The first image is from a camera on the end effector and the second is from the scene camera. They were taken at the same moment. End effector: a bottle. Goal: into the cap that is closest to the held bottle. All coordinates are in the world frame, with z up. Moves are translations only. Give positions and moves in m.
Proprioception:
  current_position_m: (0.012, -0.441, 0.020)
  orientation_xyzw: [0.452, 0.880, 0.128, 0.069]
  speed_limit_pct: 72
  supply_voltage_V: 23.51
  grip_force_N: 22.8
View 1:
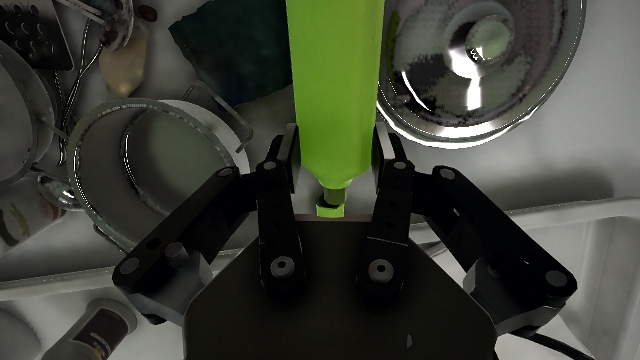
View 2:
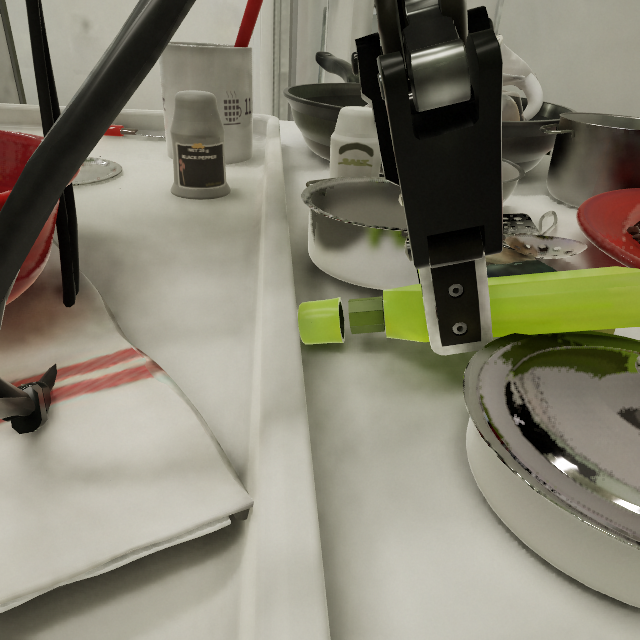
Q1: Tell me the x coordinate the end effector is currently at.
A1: 0.012 m
